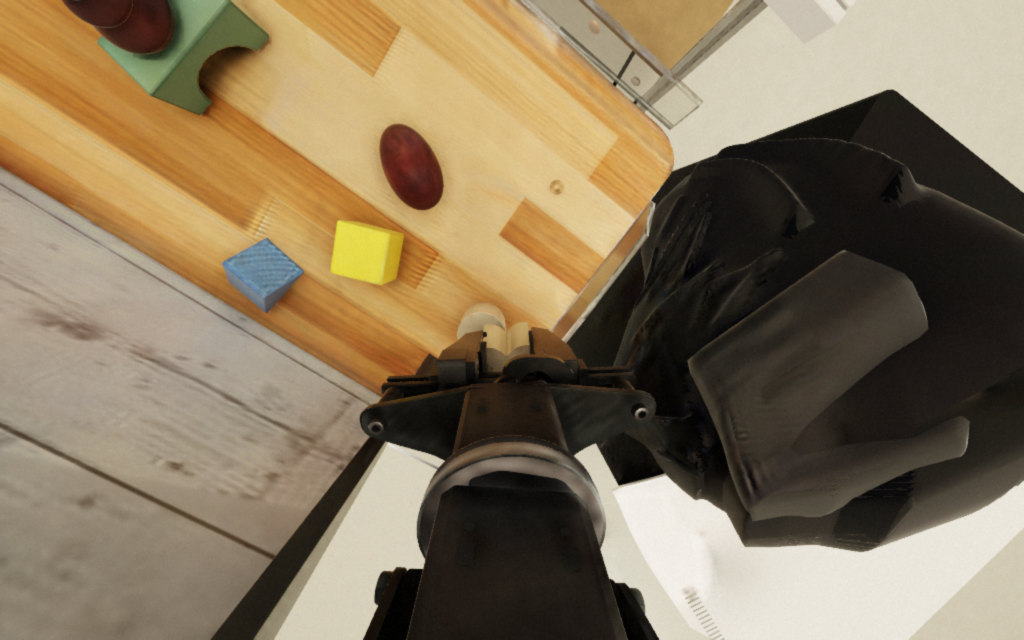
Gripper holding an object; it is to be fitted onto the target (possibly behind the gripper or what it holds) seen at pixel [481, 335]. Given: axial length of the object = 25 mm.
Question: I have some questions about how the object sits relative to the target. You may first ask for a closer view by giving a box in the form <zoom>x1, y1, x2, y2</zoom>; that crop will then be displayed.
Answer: <zoom>430, 240, 600, 410</zoom>
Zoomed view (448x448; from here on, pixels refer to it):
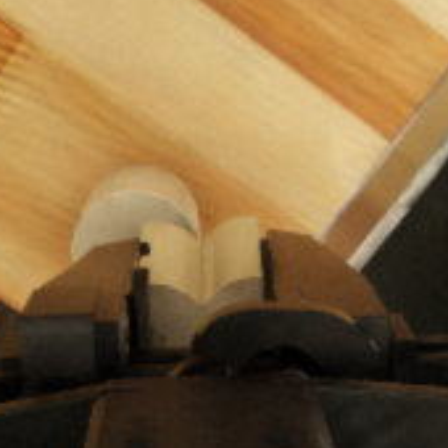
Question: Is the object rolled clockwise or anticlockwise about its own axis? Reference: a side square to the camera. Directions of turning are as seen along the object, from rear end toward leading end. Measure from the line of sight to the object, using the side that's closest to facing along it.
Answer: Anticlockwise
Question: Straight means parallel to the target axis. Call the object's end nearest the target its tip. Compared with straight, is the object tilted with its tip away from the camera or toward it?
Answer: It's tilted with its tip toward the camera.
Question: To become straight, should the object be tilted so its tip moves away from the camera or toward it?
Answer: It should be tilted so its tip moves away from the camera.
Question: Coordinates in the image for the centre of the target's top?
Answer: [135, 252]
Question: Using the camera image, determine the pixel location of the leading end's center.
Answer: [203, 271]
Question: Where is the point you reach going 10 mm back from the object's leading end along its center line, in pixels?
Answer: [203, 295]
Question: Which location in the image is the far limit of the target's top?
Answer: [132, 313]
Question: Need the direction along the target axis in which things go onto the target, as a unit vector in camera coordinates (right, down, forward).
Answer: [-0.03, -0.24, 0.97]
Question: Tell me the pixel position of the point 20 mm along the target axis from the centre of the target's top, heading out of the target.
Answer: [130, 281]
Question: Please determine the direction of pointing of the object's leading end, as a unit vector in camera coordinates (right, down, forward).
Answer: [-0.03, -0.42, 0.91]
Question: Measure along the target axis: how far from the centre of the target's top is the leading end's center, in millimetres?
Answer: 13.7 mm
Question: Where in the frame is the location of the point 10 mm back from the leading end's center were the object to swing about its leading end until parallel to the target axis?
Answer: [204, 286]
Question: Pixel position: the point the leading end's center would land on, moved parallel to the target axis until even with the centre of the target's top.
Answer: [201, 252]
